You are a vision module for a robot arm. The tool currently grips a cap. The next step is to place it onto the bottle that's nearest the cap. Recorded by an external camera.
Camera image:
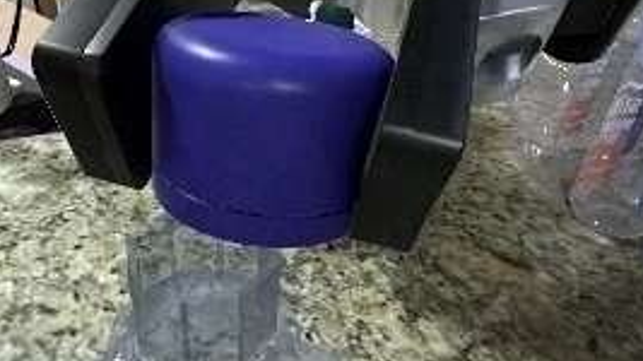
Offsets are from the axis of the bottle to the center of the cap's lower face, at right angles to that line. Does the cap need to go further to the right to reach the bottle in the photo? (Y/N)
N
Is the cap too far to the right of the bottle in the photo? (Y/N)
Y
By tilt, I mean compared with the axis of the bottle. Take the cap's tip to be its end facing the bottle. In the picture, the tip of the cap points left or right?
left
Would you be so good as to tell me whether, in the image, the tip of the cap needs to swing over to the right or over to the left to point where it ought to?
It needs to swing 4° over to the right.
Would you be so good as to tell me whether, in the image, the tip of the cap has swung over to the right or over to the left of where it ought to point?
It has swung 4° over to the left.
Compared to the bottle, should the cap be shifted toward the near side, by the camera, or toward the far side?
Toward the far side, 1.7 mm.
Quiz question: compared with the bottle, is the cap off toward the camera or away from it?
Toward it
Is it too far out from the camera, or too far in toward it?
Too far in toward the camera, 1.7 mm.
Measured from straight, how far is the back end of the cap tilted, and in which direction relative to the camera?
6°, away from the camera
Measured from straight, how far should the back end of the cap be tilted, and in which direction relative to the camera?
6°, toward the camera
